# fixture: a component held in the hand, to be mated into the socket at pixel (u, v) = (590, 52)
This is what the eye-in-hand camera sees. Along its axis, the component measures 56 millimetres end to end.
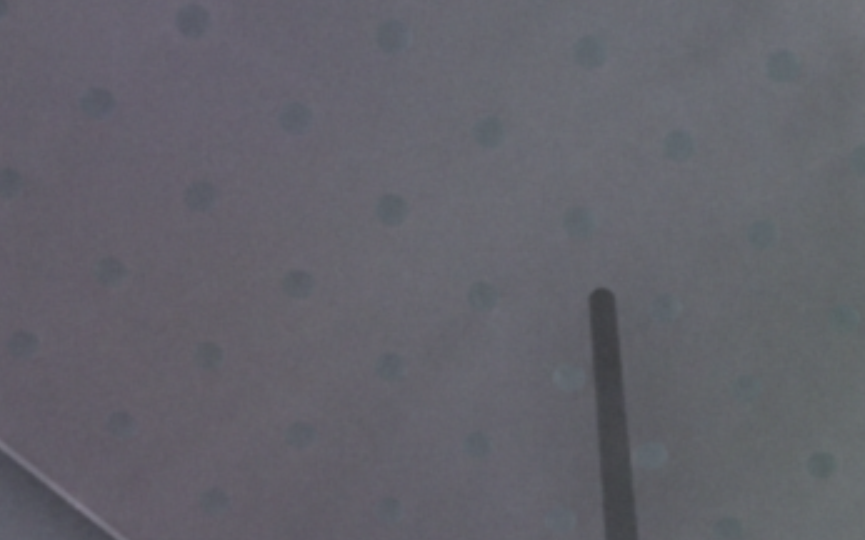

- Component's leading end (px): [601, 295]
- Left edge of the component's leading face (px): [588, 295]
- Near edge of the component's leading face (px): [601, 283]
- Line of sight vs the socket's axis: 21 degrees
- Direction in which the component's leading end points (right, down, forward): [-0.09, -0.45, 0.89]
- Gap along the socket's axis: 2.06 cm
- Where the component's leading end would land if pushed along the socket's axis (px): [601, 161]
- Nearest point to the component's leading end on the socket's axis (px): [588, 172]

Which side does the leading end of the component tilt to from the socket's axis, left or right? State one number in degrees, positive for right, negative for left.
-2

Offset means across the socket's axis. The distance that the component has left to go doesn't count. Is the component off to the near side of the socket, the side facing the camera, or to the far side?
far

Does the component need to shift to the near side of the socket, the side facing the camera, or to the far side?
near
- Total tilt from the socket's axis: 2 degrees
